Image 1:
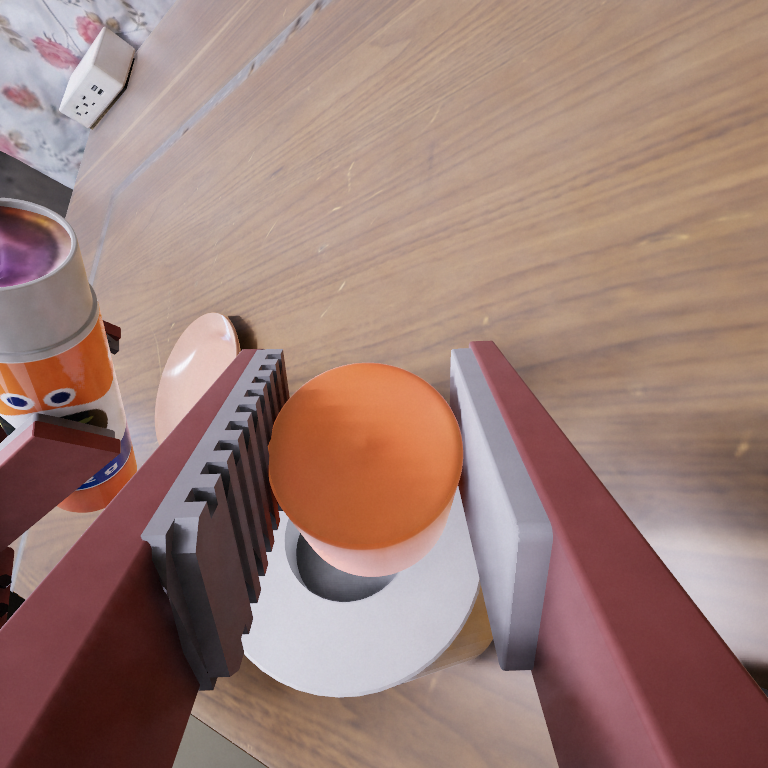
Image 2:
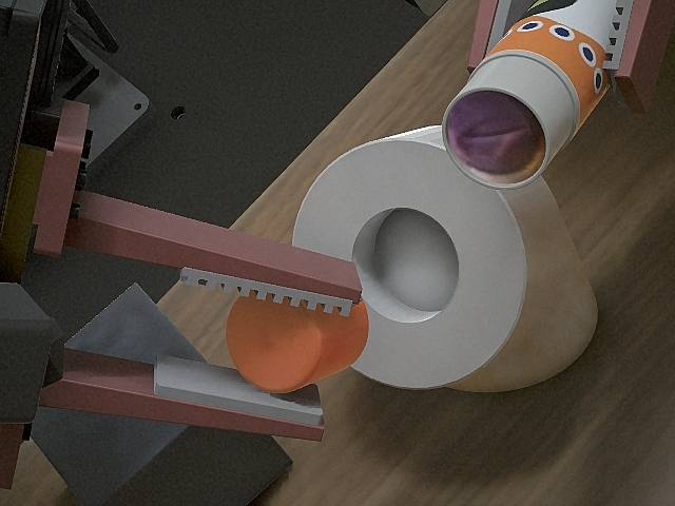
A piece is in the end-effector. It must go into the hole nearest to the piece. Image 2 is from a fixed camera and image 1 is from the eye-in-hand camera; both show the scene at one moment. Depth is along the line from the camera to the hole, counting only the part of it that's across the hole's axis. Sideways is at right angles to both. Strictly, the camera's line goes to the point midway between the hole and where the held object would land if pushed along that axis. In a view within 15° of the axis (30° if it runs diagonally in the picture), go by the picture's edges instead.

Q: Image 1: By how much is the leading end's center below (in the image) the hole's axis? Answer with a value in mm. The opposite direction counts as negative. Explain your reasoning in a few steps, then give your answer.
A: Leading end at (373, 495), hole at (347, 533)
Gap along the axis ≈ 38.9 mm
Pushed straight in, it lands at (382, 546)
Its miss has a component of 13.5 px toward the bottom of the picture
Scale that way ≈ 4.09 px/mm
Offset = 13.5 / 4.09 = 3.3 mm
Answer: 3.3
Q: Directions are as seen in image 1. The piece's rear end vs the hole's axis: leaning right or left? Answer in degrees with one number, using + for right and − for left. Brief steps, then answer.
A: Leading end at (373, 495)
20 mm back along its center line: (366, 456)
If it were straight, that would be at (365, 449)
The difference has a component of 1.3 px right
At about 7.0 px/mm, that's 1.3 / 7.0 = 0.2 mm
Its rear end leans asin(0.2 / 20) = 1° that way, so its leading end points left
Answer: 1
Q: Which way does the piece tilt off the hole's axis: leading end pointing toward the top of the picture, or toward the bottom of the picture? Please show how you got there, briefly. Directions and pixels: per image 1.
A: Leading end at (373, 495)
20 mm back along its center line: (366, 456)
If it were straight, that would be at (365, 449)
The difference has a component of 6.9 px toward the bottom of the picture
At about 6.49 px/mm, that's 6.9 / 6.49 = 1.1 mm
Its rear end leans asin(1.1 / 20) = 3° that way, so its leading end points toward the top of the picture
Answer: Up
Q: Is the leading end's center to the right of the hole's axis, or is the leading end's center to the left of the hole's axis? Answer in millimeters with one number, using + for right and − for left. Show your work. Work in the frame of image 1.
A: Leading end at (373, 495), hole at (347, 533)
Gap along the axis ≈ 38.9 mm
Pushed straight in, it lands at (382, 546)
Its miss has a component of 35.7 px right
Scale that way ≈ 4.0 px/mm
Offset = 35.7 / 4.0 = 8.9 mm
Answer: 8.9
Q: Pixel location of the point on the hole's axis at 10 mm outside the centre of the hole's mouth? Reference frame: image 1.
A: (342, 522)
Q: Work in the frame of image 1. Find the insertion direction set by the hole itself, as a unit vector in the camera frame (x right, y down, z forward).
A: [0.04, 0.53, 0.85]
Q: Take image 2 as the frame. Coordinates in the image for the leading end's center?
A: (321, 320)
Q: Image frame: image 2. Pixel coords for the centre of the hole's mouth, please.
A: (404, 265)
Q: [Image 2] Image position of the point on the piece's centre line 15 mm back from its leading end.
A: (291, 332)
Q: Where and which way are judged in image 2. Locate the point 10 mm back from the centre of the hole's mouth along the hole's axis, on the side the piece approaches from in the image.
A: (389, 272)
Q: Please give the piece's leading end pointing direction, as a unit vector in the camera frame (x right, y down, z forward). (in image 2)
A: [0.48, -0.16, 0.86]
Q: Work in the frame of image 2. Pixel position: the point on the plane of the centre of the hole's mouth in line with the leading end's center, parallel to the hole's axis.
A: (384, 290)
